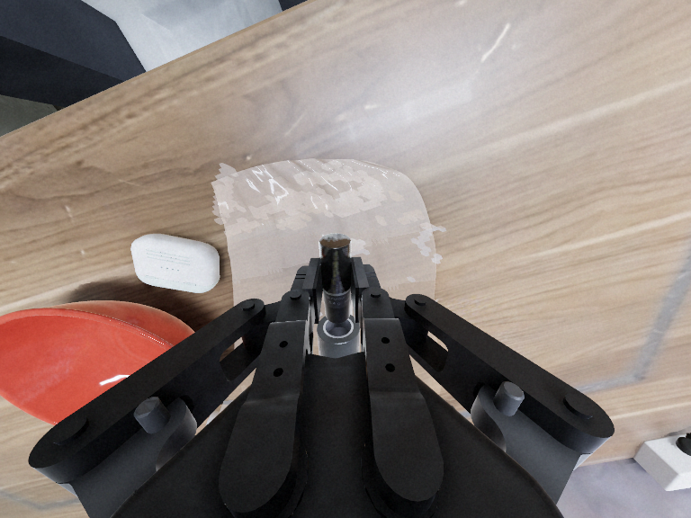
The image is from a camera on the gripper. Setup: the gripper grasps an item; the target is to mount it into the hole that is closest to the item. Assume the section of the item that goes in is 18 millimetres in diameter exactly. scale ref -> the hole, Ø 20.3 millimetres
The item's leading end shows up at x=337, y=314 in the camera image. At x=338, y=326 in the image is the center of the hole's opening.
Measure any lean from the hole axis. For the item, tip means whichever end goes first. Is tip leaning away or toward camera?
away
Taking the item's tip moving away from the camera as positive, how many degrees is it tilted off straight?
9°
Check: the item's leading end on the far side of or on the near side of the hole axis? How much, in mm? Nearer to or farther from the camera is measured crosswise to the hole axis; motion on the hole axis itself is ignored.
4 mm to the near side
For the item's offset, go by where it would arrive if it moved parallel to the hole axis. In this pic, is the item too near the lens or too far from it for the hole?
Too near
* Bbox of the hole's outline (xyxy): [325, 317, 351, 336]
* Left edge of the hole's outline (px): x=325, y=327
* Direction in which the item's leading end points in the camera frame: [0.00, 0.82, 0.57]
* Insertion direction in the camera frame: [0.01, 0.90, 0.43]
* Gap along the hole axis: 16 mm
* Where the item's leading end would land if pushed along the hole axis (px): x=338, y=330
